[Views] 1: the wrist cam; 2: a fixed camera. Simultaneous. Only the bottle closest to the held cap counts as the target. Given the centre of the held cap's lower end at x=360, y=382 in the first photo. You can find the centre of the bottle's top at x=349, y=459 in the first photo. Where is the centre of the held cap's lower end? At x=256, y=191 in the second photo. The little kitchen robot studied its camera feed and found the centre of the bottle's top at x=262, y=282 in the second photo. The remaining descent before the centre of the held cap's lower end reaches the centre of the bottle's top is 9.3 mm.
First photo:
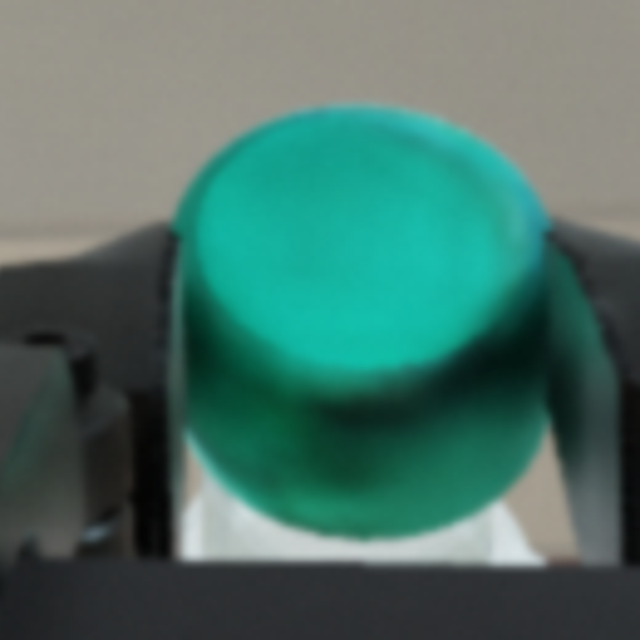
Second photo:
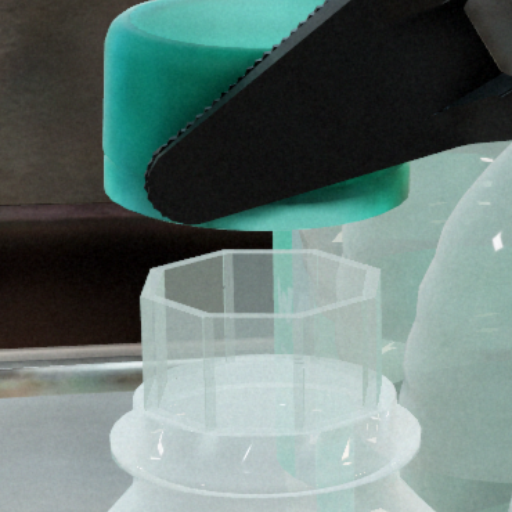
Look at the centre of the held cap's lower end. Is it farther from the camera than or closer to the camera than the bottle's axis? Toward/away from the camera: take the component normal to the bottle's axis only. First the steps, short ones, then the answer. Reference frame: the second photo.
The second photo: leading end at x=256, y=191, bottle at x=262, y=282
The first photo: leading end at x=360, y=382, bottle at x=349, y=459
Let g be the gap along the axis, d the offset away from the second photo's camera, and s the offset to the right in the second photo
s ≈ -0.3 mm
In the second photo it looks 9.2 mm out along the axis: 0.96 g + 0.29 d = 9.2
In the first photo it looks 0.9 mm across the axis (right is positive): 1.0 d + 0.01 s = 0.9
Solving: g = 9.3 mm, d = 0.9 mm
Answer: farther
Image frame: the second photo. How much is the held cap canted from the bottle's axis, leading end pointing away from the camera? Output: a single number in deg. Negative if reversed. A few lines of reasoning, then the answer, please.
If it were straight, the held cap would be seen about 75° from end-on
It's seen about 75° from end-on
Its rear end leans 75 - 75 = 0°
Answer: 0
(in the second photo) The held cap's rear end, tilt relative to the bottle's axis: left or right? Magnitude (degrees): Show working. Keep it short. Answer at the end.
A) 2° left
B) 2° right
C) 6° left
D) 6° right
Leading end at x=256, y=191
10 mm back along its center line: x=258, y=94
If it were straight, that would be at x=254, y=94
The difference has a component of 3.6 px right
At about 10.01 px/mm, that's 3.6 / 10.01 = 0.4 mm
Its rear end leans asin(0.4 / 10) = 2° that way, so its leading end points left
Answer: B
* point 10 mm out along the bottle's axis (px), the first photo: x=349, y=378
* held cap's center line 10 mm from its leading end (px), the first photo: x=361, y=300
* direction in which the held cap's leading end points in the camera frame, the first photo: [0.07, 0.80, 0.59]
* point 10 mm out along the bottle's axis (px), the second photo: x=259, y=186
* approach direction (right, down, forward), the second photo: [0.02, 0.94, 0.34]
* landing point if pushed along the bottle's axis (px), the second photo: x=259, y=279
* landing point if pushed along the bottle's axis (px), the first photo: x=359, y=457
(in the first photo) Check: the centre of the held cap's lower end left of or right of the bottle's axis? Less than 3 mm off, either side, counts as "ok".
ok
